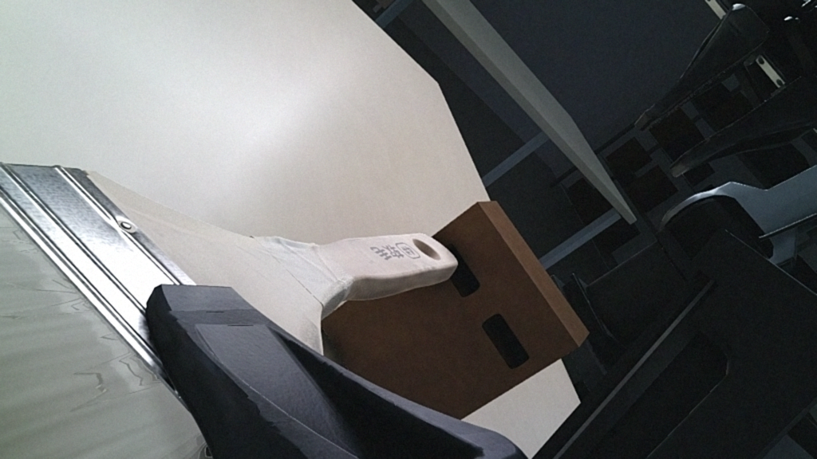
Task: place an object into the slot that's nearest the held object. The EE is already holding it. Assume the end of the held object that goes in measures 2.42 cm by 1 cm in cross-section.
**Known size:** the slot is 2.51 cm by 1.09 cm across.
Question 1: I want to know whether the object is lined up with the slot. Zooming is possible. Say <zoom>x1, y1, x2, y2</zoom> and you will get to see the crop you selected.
<zoom>340, 160, 500, 320</zoom>
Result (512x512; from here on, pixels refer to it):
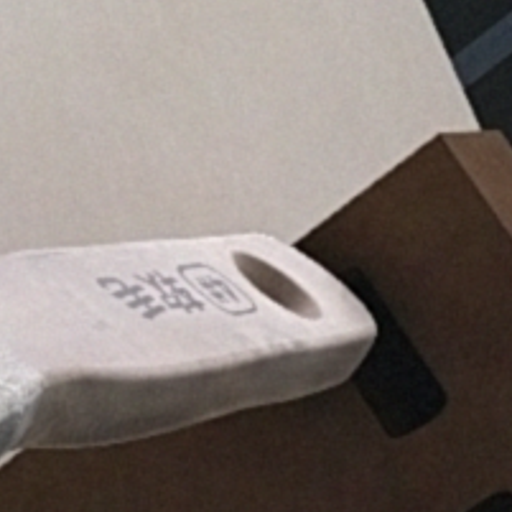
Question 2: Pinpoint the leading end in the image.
(318, 303)
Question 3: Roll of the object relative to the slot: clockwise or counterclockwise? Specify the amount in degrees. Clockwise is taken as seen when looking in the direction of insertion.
counterclockwise, 17°
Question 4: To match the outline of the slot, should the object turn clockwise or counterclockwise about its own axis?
clockwise
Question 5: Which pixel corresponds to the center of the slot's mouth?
(374, 352)
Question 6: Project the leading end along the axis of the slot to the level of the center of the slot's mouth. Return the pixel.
(331, 300)
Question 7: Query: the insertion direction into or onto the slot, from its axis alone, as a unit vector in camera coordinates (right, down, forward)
[0.40, -0.05, 0.92]
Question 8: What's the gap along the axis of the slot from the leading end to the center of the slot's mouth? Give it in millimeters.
5.2 mm
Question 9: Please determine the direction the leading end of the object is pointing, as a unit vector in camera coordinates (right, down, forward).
[0.40, -0.03, 0.92]
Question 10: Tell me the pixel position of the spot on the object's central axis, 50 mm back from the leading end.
(173, 332)
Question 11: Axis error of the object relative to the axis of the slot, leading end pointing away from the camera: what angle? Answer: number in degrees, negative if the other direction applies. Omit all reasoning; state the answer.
0
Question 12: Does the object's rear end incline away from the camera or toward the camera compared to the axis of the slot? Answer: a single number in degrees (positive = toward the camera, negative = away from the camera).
0
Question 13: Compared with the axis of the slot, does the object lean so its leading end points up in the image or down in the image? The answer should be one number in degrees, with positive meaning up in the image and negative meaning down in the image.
-1
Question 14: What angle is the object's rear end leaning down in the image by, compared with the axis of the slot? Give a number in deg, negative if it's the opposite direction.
-1
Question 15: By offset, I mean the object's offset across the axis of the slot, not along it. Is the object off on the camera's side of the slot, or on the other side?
the other side
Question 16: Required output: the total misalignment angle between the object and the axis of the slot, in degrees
1°
